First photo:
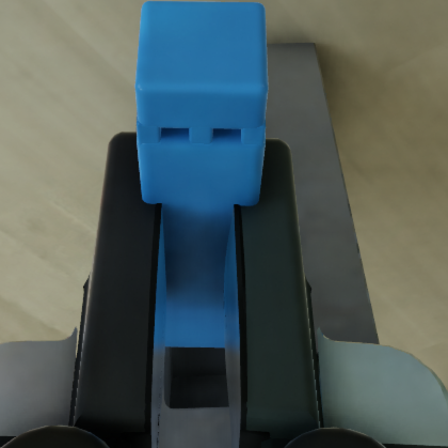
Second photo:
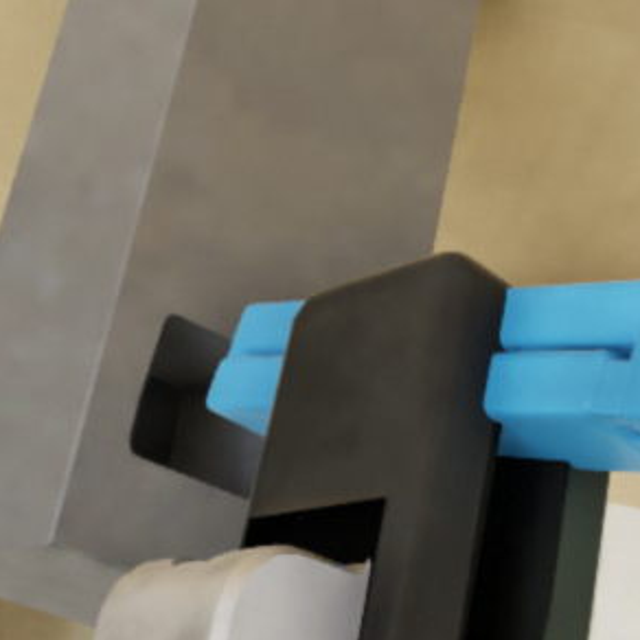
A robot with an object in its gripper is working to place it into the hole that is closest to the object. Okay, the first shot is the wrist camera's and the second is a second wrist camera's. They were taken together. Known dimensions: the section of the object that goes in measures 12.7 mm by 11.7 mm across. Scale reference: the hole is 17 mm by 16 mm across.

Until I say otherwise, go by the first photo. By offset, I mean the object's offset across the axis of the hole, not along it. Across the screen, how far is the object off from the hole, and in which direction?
3 mm to the left

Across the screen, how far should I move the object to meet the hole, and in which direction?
3 mm to the right

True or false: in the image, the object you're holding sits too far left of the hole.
True

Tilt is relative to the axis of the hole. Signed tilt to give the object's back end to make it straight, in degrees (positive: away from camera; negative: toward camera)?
+10°

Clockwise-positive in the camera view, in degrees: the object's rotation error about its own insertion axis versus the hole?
3°

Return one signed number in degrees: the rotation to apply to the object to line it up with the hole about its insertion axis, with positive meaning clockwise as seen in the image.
-3
